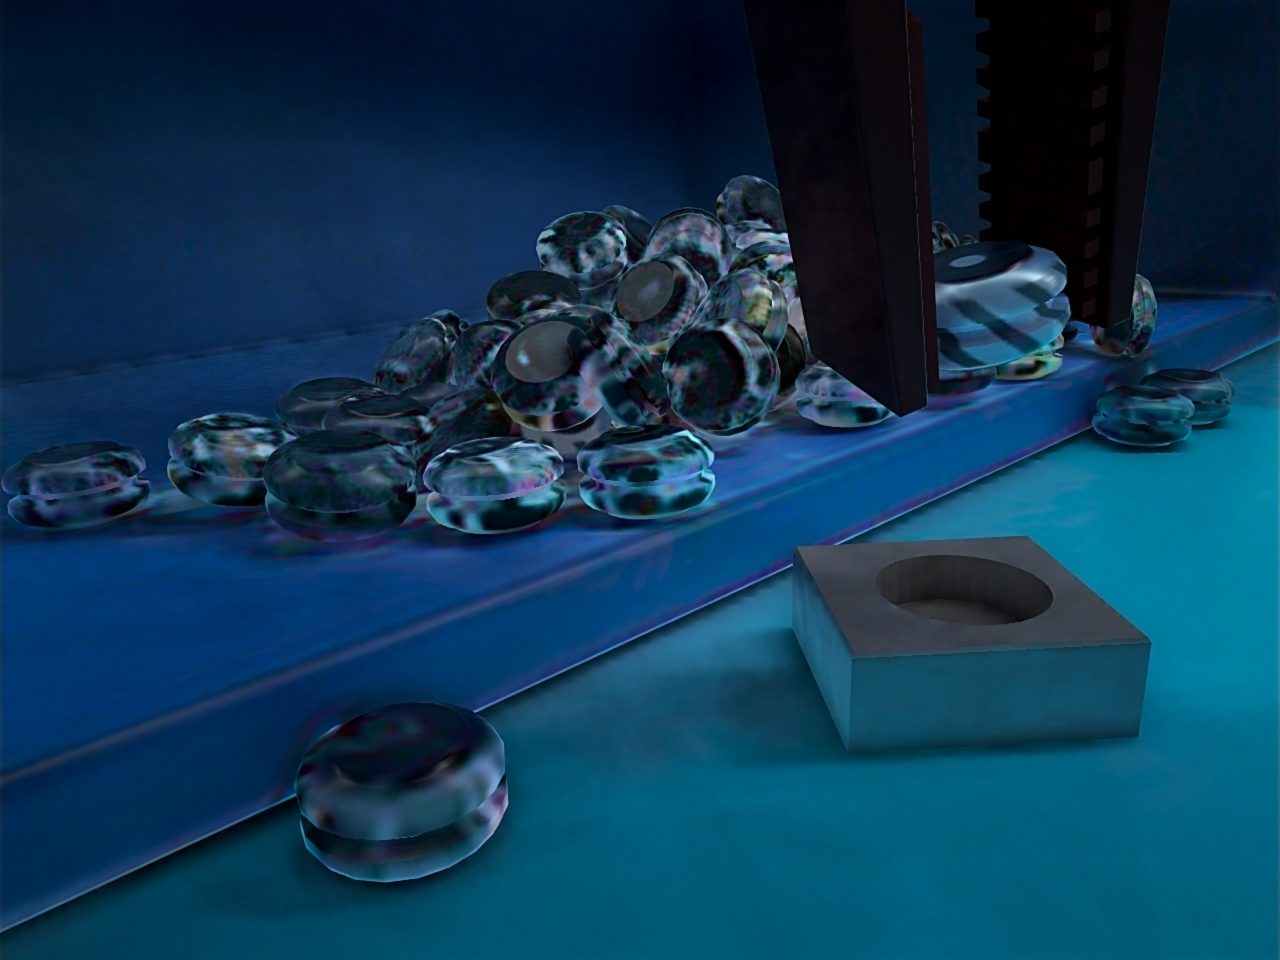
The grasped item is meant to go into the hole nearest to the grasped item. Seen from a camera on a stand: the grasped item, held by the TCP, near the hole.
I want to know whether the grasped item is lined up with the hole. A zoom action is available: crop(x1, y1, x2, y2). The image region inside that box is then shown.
crop(700, 200, 1220, 720)
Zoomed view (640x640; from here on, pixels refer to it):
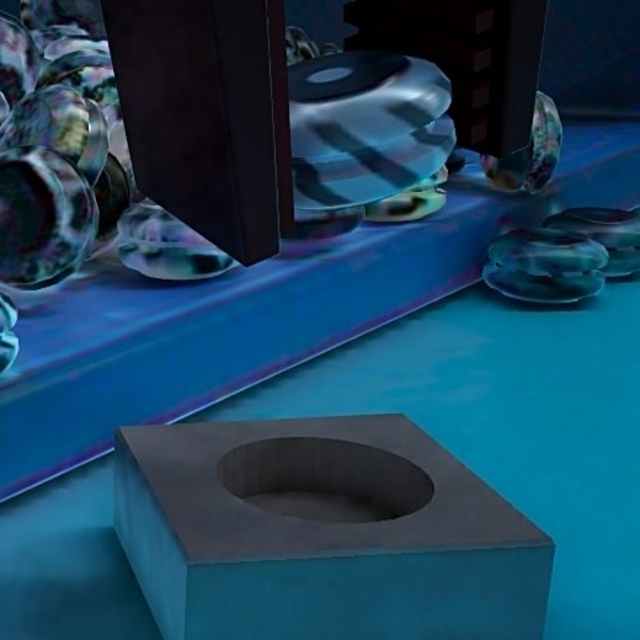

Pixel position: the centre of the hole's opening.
(322, 476)

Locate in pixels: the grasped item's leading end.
(344, 182)

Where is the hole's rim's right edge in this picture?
(434, 487)

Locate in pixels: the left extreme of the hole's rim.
(215, 465)

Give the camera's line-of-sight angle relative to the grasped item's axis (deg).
69°

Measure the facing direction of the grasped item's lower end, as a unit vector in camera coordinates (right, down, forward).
[0.27, 0.87, 0.40]

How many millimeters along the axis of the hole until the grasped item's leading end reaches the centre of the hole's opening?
32 mm

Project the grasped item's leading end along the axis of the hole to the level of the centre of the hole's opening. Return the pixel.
(323, 461)

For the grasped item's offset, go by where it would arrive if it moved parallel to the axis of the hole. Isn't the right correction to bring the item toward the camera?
Yes

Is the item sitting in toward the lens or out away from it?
out

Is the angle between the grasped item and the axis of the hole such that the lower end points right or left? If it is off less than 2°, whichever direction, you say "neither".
right

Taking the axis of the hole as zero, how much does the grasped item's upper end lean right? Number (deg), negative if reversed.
-11

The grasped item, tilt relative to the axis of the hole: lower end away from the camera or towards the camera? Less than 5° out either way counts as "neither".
away

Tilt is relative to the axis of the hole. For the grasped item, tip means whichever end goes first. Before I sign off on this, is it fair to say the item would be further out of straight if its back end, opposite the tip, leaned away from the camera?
No
